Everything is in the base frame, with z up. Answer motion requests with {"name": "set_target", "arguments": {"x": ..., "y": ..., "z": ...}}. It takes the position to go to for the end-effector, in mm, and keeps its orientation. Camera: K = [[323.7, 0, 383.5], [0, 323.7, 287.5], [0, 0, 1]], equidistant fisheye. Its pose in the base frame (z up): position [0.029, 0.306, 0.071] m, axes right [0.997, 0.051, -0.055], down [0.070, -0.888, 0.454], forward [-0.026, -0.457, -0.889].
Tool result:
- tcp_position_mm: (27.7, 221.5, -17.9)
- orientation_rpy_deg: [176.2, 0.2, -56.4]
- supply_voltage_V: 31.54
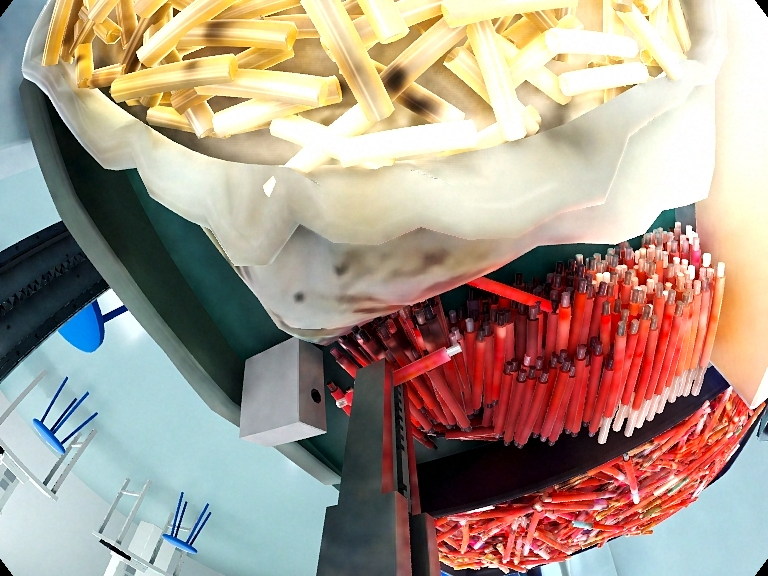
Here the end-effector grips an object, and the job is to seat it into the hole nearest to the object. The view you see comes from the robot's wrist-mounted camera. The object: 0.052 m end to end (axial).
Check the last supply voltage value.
31.54 V
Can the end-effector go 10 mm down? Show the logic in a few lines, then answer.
Now at (27.7, 221.5, -17.9)
Move by (0.0, 0.0, -10.0)
x: 27.7 + 0.0 = 27.7
y: 221.5 + 0.0 = 221.5
z: -17.9 - 10.0 = -27.9
Answer: {"name": "set_target", "arguments": {"x": 27.7, "y": 221.5, "z": -27.9}}
